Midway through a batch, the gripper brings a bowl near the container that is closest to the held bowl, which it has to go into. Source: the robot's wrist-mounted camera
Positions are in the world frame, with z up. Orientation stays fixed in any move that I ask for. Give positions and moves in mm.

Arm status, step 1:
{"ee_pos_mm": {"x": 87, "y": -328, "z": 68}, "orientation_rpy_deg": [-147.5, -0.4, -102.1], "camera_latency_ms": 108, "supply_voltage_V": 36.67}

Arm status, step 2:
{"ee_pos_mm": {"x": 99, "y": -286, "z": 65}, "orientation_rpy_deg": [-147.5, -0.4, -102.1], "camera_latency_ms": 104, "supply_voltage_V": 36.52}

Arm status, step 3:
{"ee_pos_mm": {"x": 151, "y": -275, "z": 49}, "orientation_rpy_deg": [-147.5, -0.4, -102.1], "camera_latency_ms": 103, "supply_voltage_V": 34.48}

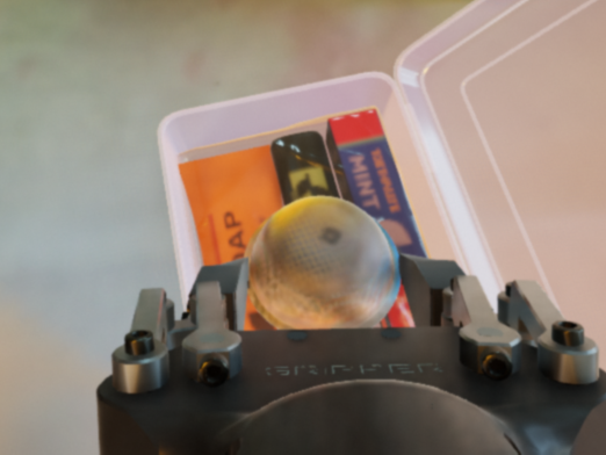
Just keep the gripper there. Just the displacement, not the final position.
{"x": 0, "y": 0, "z": 0}
